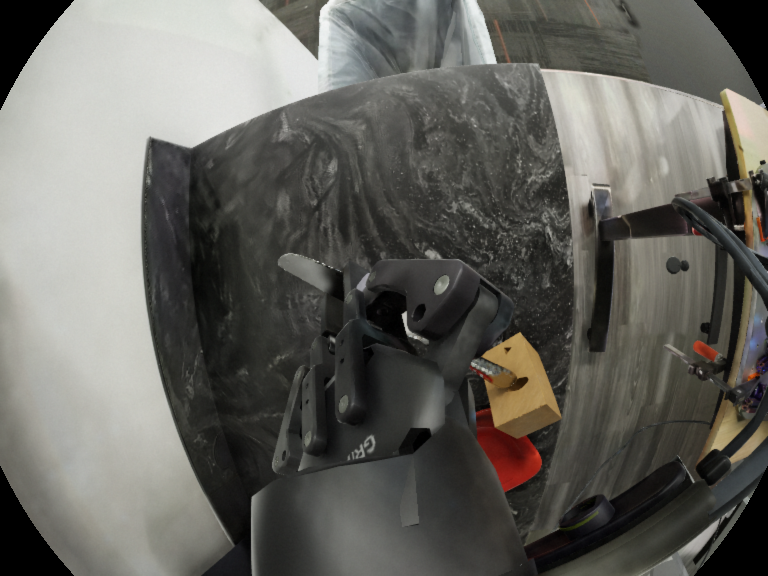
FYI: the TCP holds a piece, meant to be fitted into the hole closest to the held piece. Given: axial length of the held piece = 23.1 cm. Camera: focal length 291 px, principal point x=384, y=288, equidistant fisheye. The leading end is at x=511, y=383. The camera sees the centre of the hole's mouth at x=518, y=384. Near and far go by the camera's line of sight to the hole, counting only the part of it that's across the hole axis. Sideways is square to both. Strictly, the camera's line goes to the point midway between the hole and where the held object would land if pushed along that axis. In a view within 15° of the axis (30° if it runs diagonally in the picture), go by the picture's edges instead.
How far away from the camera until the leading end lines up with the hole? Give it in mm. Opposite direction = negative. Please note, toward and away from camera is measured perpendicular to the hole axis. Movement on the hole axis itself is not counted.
-5.9
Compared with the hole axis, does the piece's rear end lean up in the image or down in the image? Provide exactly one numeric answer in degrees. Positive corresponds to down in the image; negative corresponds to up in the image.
6.3
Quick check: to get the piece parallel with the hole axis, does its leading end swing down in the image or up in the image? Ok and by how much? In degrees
Down, 6.3°
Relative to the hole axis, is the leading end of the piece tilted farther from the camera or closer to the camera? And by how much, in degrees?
Closer, 2.2°
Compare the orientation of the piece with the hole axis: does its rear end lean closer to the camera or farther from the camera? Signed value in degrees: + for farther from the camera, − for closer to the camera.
2.2
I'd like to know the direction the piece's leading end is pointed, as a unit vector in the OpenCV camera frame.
[0.78, 0.49, 0.39]
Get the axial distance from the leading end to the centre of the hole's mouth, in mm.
0.4 mm
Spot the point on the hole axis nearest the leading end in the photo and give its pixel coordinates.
x=517, y=384
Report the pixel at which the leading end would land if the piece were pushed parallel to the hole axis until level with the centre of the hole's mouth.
x=512, y=383
